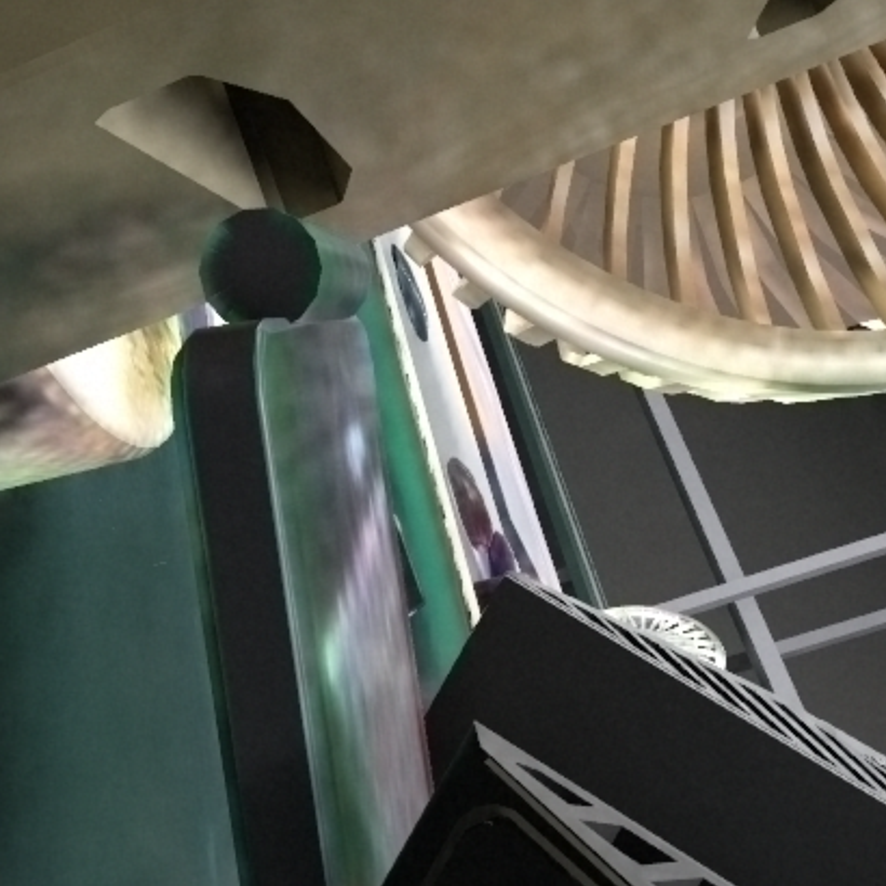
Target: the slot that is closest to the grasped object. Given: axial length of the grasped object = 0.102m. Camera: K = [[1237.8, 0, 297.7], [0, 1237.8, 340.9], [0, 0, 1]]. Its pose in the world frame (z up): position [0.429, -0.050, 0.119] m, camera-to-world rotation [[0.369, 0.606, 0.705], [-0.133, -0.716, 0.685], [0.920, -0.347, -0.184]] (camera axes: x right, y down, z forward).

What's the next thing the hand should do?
Tilt the grasped object's back end 11 degrees right and 6 degrees to the near side, pivoting on its leading end. Then push it straight in.
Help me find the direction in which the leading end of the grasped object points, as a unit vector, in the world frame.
[-0.65, 0.73, 0.21]
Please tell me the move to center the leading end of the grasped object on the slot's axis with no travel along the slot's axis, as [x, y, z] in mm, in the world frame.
[-0.1, -0.1, -0.2]
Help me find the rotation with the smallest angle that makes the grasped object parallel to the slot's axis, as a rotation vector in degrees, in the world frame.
[-10, -8, -4]
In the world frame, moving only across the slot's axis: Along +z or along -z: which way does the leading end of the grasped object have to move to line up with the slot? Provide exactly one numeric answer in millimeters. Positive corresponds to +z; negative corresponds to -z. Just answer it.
-0.2
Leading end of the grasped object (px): (288, 220)
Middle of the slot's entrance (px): (264, 163)
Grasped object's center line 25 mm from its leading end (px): (332, 530)
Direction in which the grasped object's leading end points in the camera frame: [-0.14, -0.99, 0.00]
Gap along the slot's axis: 5.0 mm
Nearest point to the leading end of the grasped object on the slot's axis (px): (285, 221)
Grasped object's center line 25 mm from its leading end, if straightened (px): (394, 518)
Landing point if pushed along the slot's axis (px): (267, 162)
